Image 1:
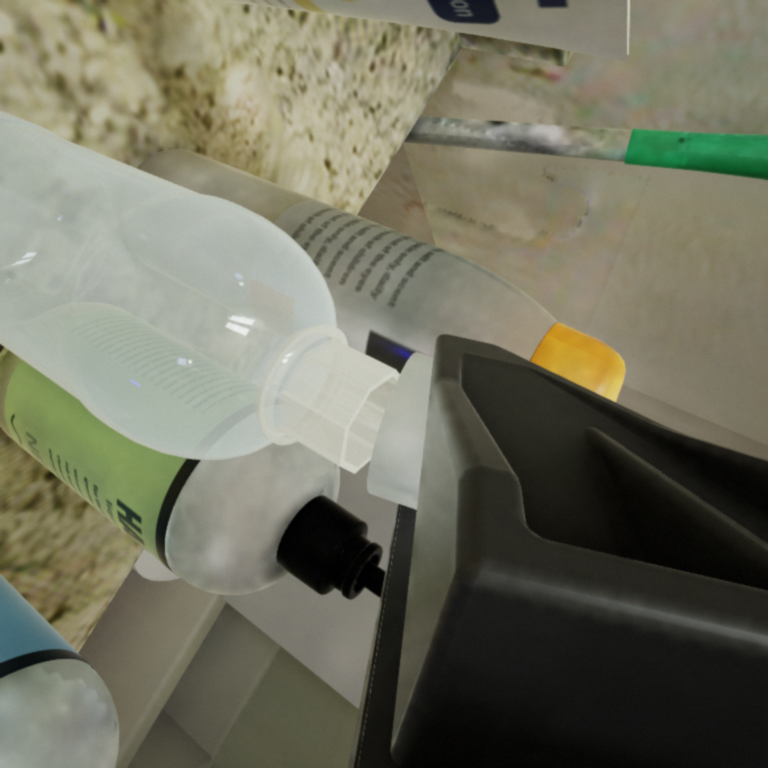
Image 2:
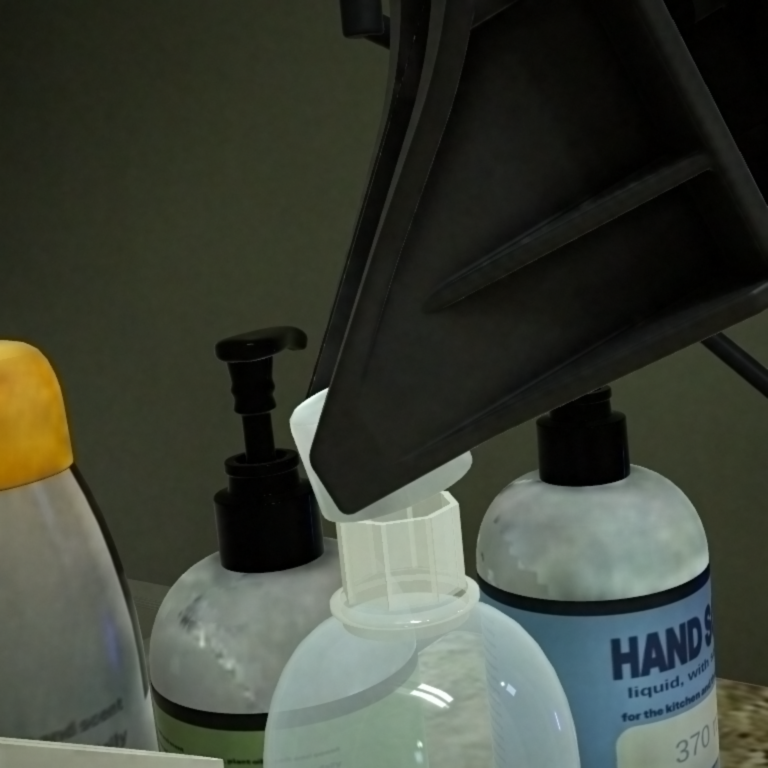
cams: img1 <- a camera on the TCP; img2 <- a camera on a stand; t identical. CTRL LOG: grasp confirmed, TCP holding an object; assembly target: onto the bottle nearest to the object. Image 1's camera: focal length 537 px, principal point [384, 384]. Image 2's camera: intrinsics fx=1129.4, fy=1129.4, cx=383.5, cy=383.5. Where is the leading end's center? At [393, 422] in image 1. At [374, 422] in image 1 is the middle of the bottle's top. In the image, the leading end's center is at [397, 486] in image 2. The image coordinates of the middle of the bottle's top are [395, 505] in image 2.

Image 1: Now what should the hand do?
Swing the object's rear end 9° down in the image and 12° closer to the camera, pivoting on its leading end. Shift the object 0.002 m down in the image and 0.002 m farther from the camera. Then guide it straight on.
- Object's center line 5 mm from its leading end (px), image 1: [417, 430]
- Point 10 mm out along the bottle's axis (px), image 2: [390, 452]
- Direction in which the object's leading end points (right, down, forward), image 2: [0.35, 0.92, 0.20]
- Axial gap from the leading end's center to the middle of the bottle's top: 0.004 m
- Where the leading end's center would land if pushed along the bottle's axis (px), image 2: [399, 508]
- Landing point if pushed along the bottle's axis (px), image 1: [375, 412]
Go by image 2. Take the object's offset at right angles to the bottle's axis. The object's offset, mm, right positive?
1 mm
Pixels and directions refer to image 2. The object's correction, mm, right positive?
-1 mm
